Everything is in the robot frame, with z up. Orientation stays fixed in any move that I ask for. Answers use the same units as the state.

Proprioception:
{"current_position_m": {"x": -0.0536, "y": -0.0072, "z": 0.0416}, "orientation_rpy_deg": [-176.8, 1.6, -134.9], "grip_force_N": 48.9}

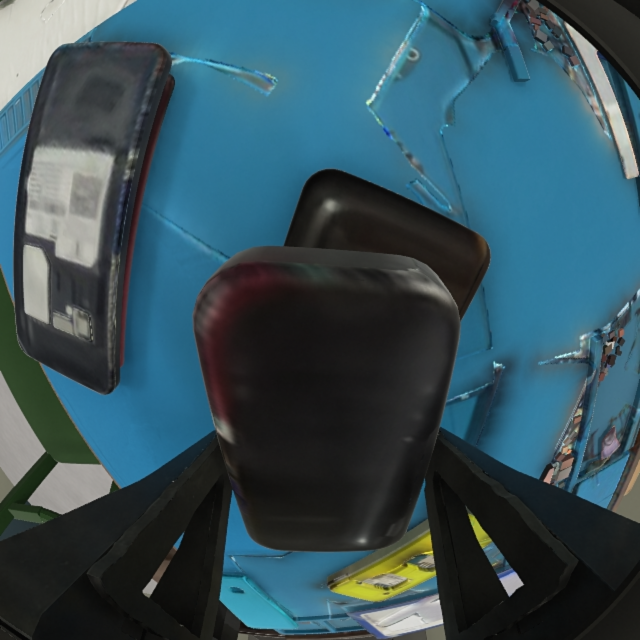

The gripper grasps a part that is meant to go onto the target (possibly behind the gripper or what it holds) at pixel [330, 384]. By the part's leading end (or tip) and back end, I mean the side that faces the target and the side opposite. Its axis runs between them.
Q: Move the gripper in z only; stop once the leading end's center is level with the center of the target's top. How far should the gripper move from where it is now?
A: {"x": 0.0000, "y": 0.0000, "z": -0.0200}
